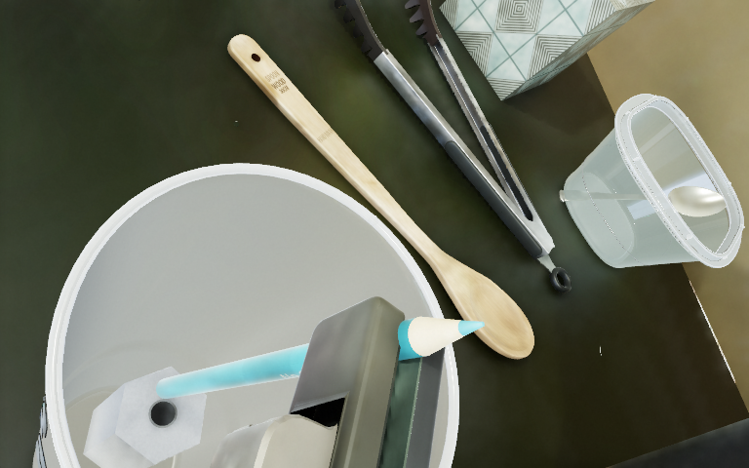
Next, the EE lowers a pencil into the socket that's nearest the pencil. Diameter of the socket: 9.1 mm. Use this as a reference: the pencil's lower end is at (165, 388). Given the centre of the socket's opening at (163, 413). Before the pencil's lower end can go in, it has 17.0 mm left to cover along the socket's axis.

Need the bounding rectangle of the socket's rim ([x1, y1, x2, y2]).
[150, 401, 175, 425]
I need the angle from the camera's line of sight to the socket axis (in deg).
18
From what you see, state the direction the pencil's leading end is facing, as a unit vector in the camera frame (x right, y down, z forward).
[-0.61, 0.27, 0.75]
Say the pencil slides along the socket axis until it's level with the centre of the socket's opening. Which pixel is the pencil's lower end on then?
(151, 398)
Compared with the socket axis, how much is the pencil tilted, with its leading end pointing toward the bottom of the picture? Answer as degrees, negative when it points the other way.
-7
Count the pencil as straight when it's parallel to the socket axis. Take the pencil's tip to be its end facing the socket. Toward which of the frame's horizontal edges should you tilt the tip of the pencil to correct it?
Toward the bottom edge
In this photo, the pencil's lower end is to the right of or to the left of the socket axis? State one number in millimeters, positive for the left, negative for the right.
5.2
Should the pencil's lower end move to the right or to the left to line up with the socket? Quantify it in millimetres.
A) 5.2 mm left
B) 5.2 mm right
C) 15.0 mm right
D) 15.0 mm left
B
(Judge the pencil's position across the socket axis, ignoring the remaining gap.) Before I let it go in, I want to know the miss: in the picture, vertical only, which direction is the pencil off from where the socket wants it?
Up
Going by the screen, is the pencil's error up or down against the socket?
The error is up on the screen.
